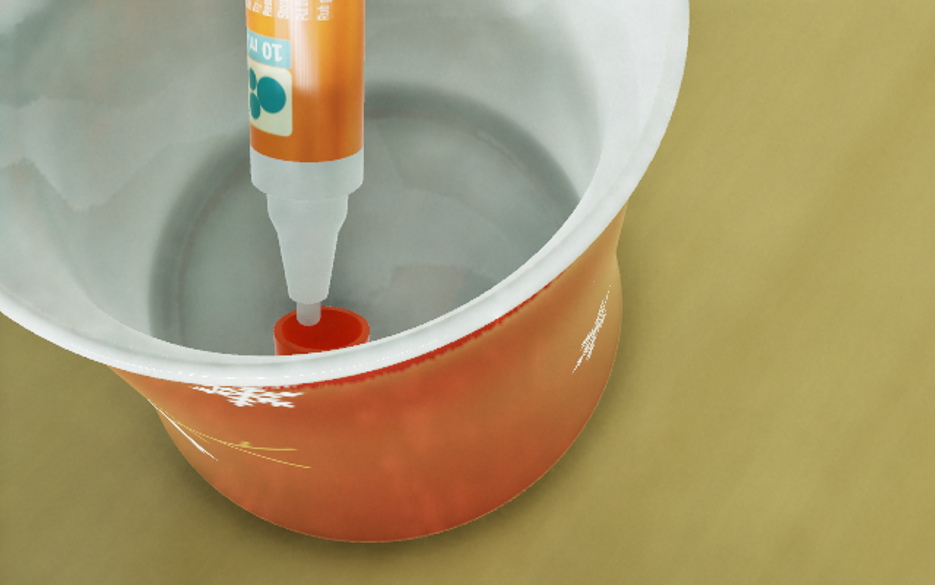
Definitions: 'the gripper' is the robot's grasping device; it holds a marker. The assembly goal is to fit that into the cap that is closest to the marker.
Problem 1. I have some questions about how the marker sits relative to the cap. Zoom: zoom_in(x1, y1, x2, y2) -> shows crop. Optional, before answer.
zoom_in(210, 180, 460, 430)
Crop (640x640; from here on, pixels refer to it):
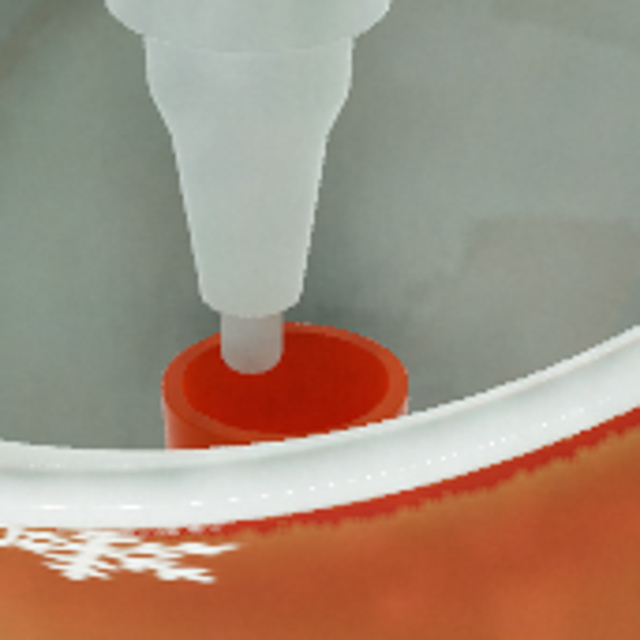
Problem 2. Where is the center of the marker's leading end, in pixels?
(251, 365)
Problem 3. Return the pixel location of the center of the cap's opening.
(286, 381)
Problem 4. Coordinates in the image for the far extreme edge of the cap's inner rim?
(285, 332)
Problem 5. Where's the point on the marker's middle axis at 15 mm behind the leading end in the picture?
(250, 147)
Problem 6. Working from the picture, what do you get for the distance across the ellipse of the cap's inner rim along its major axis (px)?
207
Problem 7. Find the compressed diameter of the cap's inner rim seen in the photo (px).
101
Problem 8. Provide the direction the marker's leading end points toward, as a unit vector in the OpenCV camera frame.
[-0.06, 0.89, 0.46]
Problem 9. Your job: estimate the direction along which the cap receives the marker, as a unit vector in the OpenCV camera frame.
[-0.06, 0.89, 0.46]
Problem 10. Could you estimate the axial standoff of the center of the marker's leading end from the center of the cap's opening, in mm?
0.1
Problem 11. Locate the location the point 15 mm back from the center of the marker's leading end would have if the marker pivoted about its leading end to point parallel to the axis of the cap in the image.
(249, 147)
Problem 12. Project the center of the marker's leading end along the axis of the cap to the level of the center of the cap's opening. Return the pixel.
(251, 366)
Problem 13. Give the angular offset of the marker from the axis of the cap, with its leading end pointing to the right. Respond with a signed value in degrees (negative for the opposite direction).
0
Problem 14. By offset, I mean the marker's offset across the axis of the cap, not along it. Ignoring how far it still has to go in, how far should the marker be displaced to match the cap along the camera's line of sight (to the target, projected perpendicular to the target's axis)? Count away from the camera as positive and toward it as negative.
-1.9 mm
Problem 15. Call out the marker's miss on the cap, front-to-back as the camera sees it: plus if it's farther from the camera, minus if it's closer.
+1.9 mm
